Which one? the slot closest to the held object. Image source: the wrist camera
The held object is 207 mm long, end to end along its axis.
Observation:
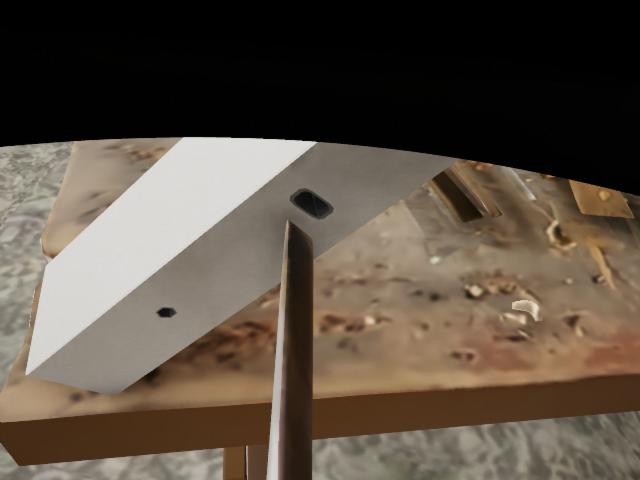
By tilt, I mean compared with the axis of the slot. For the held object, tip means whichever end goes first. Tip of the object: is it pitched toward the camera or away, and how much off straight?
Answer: Away, 2.5°
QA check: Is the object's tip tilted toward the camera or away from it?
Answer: The tip is tilted 2.5° away from the camera.
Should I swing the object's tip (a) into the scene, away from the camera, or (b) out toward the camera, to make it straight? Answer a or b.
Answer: b
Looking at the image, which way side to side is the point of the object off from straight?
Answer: Right
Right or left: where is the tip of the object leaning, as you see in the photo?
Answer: right
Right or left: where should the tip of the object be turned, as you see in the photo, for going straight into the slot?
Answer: left
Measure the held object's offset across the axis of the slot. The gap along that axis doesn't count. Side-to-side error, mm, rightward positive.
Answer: -4.3 mm
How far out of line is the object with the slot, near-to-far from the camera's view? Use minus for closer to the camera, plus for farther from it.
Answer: -0.6 mm
